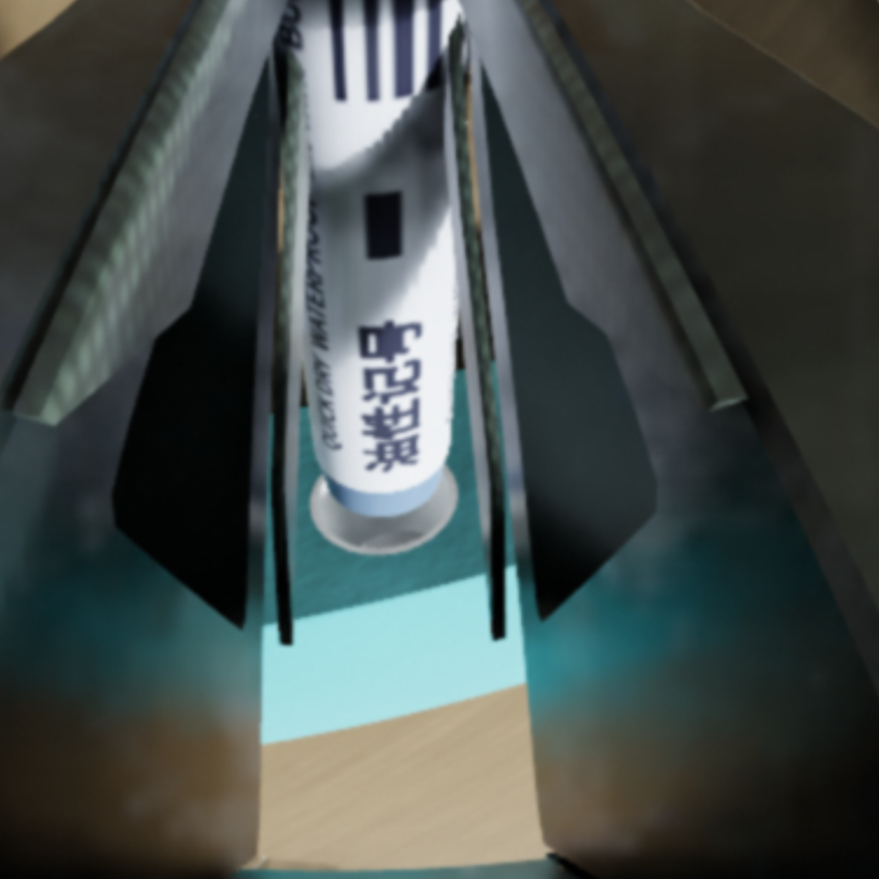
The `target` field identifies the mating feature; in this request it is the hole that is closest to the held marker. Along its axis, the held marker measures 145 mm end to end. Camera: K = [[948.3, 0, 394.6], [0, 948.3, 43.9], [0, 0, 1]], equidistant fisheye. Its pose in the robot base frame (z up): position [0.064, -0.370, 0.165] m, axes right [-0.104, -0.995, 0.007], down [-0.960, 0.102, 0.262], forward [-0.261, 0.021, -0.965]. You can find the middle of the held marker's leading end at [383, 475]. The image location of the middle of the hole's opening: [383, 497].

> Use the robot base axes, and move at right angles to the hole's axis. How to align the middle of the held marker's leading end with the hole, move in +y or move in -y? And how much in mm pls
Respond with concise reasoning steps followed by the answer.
Move right ≈ -0.6 mm, along [0.04, -0.99, -0.13]
Move away from the camera ≈ 3.2 mm, along [0.26, 0.14, -0.95]
y: -0.6 × -0.99 + 3.2 × 0.14 = 1.0 mm
Final answer: +y, 1.0 mm
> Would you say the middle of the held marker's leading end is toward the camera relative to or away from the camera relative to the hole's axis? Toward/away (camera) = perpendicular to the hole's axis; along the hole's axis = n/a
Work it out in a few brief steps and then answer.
Leading end at [383, 475], hole at [383, 497]
Gap along the axis ≈ 10.5 mm
Pushed straight in, it lands at [391, 515]
Its miss has a component of 18.3 px toward the camera
Scale that way ≈ 5.77 px/mm
Offset = 18.3 / 5.77 = 3.2 mm
Final answer: toward
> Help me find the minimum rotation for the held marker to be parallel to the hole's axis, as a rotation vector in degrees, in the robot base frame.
[-1, 1, 5]
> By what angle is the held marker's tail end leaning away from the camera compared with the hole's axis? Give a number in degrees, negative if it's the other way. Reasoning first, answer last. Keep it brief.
If it were straight, the held marker would be seen about 34° from end-on
It's seen about 32° from end-on
Its tail end leans 34 - 32 = 2° toward the camera, so its leading end points away from the camera
Final answer: -2
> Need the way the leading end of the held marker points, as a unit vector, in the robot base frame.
[-0.96, 0.08, -0.28]
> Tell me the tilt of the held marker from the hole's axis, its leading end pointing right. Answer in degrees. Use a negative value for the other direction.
-5
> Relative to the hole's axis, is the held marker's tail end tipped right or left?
right
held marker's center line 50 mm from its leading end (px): [371, 195]
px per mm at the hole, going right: 7.0
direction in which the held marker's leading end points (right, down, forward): [0.01, 0.85, 0.52]
